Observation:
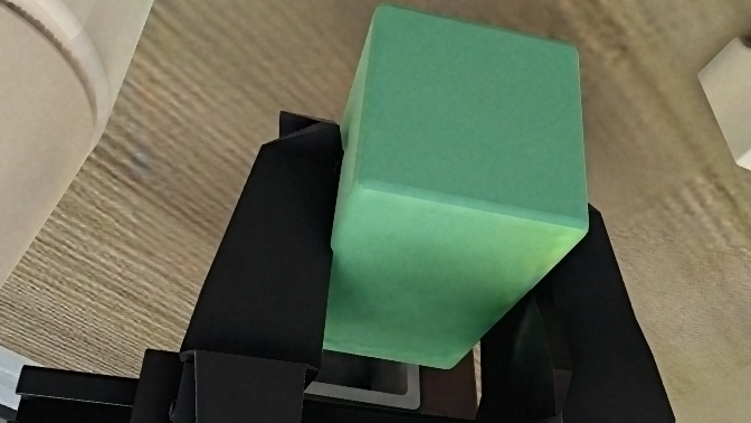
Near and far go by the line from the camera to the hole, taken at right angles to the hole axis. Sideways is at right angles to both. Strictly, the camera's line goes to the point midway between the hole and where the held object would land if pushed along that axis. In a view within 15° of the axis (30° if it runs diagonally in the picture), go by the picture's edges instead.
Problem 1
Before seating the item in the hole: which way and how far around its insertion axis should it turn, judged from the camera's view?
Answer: counterclockwise 1.6°

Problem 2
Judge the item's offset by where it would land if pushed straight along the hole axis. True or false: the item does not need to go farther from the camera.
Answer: False

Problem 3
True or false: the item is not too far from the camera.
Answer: True

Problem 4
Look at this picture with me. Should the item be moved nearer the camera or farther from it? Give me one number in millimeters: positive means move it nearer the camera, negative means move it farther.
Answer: -8.8 mm

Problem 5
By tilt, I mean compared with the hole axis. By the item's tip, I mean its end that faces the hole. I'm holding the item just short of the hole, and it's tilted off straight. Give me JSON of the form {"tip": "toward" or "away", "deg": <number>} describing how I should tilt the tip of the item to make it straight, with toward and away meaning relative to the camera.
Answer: {"tip": "toward", "deg": 13.1}

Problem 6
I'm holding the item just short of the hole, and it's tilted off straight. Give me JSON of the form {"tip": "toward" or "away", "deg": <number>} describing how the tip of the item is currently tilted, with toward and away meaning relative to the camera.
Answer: {"tip": "away", "deg": 13.1}

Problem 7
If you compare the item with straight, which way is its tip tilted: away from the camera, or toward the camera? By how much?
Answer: Away from the camera, 13.1 degrees
